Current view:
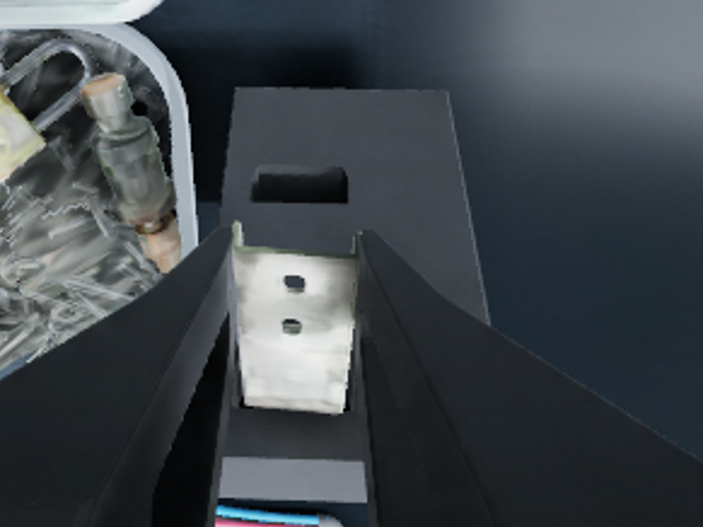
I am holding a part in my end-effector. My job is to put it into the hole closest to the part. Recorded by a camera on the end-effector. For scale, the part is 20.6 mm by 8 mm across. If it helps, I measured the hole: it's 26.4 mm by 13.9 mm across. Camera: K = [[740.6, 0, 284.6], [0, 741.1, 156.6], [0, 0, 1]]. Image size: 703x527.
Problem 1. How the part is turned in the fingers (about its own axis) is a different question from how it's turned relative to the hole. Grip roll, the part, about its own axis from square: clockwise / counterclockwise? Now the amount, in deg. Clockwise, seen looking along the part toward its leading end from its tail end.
4° clockwise
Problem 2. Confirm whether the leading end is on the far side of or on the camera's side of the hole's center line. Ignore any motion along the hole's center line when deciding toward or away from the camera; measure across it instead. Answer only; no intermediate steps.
camera's side
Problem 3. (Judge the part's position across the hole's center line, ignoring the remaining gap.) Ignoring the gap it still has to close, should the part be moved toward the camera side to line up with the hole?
No
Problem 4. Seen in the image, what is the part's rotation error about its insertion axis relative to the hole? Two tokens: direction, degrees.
clockwise 4
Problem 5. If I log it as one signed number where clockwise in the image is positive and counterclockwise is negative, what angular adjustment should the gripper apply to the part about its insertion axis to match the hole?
-4°
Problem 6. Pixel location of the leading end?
(294, 392)
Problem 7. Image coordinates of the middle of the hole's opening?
(294, 378)
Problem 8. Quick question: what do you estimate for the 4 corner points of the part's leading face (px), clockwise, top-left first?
(249, 371), (344, 379), (342, 415), (244, 405)
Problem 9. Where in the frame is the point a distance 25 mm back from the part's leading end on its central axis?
(295, 332)
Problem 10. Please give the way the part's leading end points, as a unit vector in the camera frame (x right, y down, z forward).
[0.00, 0.68, 0.73]
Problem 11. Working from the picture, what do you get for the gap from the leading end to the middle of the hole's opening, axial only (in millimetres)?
2.8
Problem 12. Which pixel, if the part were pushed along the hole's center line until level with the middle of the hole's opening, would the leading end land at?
(294, 398)
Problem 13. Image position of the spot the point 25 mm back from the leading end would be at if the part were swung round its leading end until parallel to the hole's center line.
(295, 329)
